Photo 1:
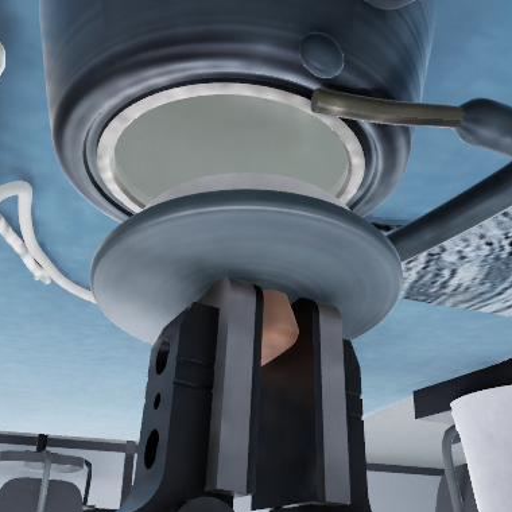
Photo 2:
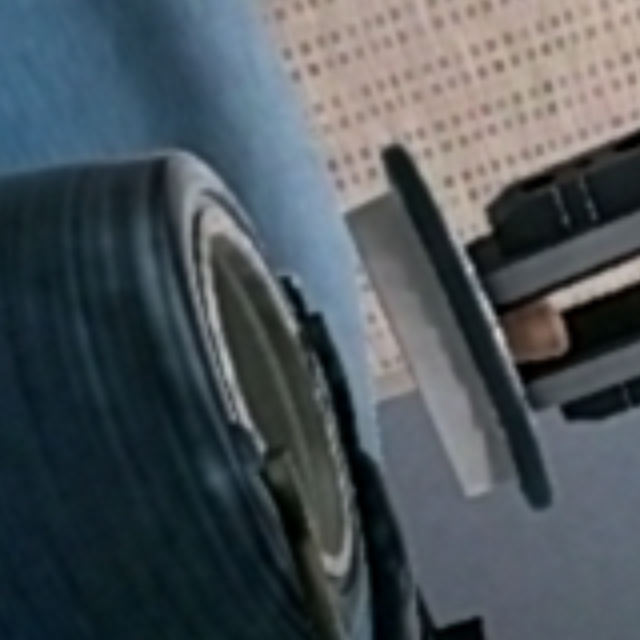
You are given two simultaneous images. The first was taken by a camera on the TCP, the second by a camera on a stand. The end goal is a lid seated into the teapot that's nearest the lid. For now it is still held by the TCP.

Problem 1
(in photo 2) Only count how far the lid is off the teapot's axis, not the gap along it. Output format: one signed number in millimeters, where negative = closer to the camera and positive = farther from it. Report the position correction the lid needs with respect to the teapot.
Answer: -4

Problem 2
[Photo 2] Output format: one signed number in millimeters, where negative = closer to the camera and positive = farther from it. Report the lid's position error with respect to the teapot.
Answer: 4

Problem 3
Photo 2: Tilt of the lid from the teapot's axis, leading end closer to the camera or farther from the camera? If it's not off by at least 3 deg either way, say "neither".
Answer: Closer

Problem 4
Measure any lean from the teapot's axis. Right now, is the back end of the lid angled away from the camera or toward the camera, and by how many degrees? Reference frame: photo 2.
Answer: Away from the camera, 5.7 degrees

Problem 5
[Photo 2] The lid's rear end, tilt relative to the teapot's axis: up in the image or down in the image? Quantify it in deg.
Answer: Up, 4.3 deg

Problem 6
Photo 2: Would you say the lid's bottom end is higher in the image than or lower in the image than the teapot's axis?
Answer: Lower

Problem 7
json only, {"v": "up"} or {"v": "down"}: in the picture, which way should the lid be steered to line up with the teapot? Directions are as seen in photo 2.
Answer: {"v": "up"}
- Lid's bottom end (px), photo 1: [245, 247]
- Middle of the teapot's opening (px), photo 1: [230, 176]
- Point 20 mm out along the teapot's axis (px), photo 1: [227, 256]
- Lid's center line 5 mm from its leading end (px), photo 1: [245, 268]
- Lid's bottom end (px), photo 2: [403, 357]
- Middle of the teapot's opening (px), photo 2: [283, 391]
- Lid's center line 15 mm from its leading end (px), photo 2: [491, 319]
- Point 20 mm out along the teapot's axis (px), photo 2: [404, 349]
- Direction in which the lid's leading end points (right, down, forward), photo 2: [-0.92, 0.40, 0.00]
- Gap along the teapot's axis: 19 mm
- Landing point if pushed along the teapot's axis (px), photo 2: [290, 396]
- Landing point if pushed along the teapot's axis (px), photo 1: [247, 171]
